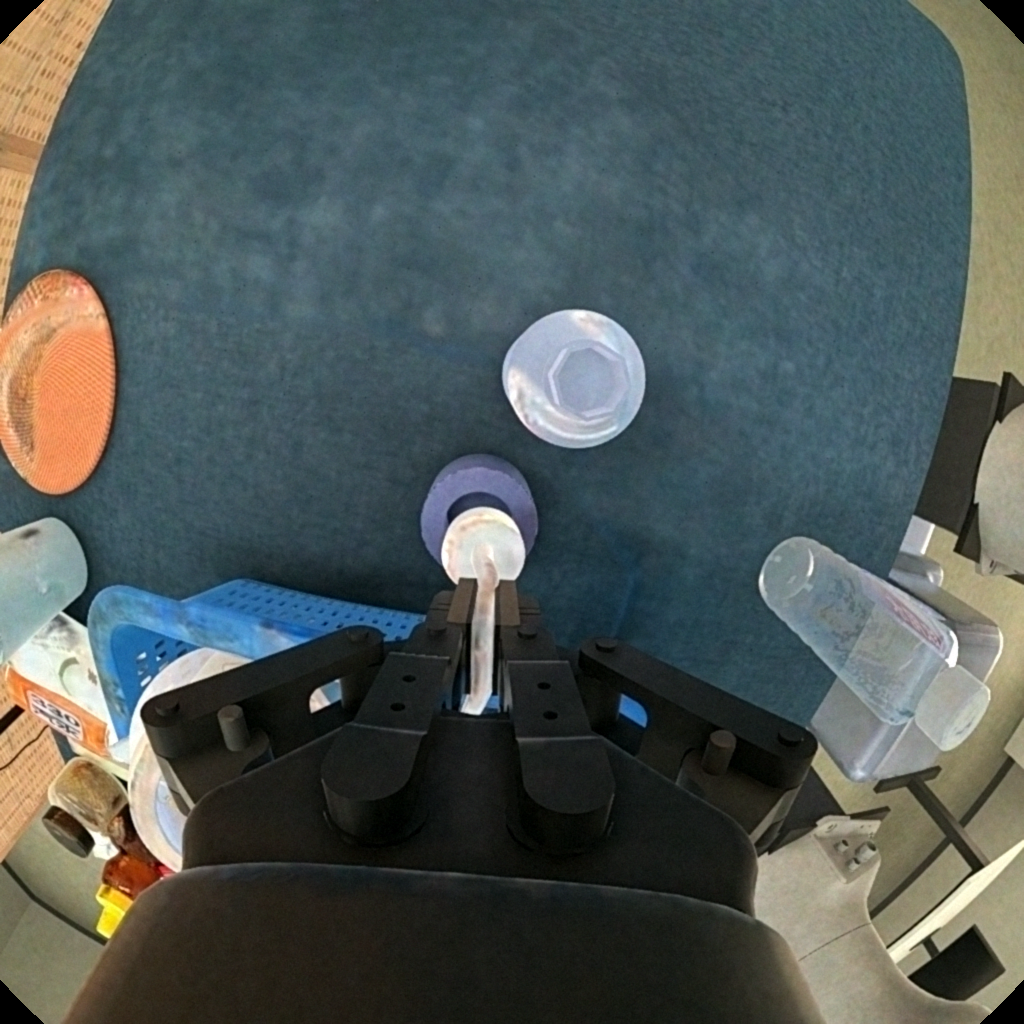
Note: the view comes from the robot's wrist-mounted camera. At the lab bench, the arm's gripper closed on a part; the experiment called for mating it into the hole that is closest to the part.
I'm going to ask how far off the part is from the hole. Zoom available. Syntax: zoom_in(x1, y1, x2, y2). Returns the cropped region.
zoom_in(350, 400, 620, 670)
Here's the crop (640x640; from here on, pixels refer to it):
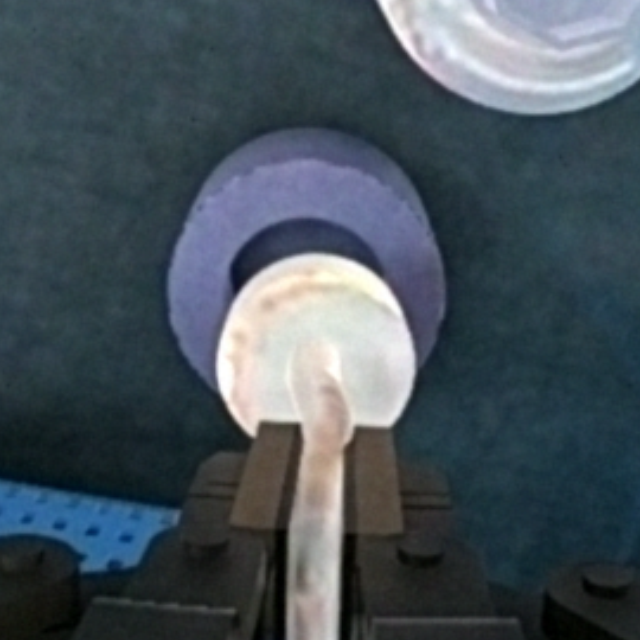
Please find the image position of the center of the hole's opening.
x=305, y=297
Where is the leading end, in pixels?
x=316, y=341
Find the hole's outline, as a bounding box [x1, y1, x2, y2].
[223, 217, 388, 373]
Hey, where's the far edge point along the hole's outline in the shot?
x=303, y=374
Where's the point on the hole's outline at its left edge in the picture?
x=223, y=294
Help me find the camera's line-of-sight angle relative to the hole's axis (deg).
19 degrees
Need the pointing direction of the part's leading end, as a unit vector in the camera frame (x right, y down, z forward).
[-0.06, -0.20, 0.98]
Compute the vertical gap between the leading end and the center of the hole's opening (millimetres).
32 mm
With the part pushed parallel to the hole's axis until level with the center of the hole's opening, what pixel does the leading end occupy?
x=317, y=283
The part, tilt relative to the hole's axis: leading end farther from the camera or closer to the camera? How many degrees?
farther, 5 degrees
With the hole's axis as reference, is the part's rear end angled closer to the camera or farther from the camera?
closer
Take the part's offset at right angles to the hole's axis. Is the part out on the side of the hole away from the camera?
No
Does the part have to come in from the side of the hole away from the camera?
No
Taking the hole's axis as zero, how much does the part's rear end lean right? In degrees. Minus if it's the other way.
0
